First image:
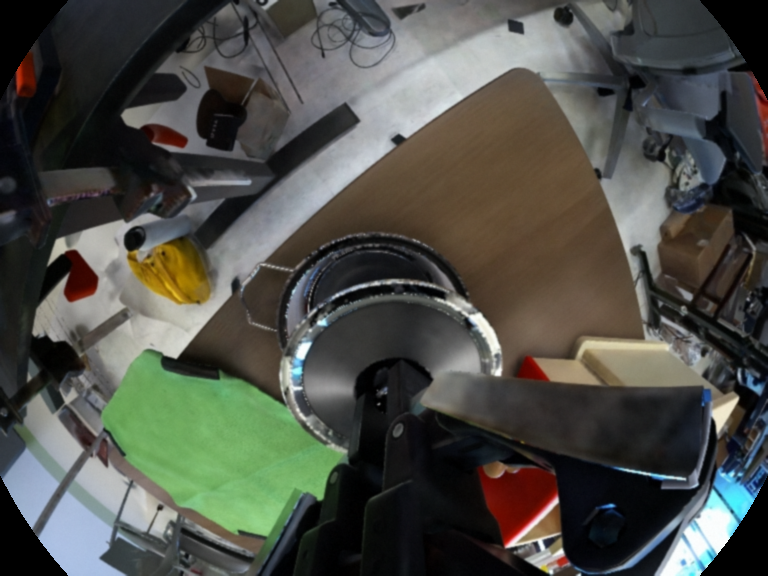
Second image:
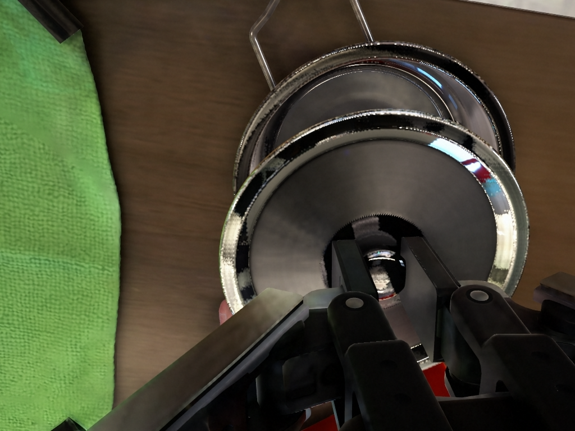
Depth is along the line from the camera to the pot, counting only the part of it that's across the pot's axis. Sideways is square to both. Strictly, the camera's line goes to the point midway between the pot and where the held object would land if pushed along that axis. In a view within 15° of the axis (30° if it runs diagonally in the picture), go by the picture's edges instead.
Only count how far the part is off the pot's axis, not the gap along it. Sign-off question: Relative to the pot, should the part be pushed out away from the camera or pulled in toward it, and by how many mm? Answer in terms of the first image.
In toward the camera, 12.8 mm

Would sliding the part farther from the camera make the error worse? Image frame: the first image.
Yes

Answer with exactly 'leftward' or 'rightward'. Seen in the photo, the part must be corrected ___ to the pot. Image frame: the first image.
leftward
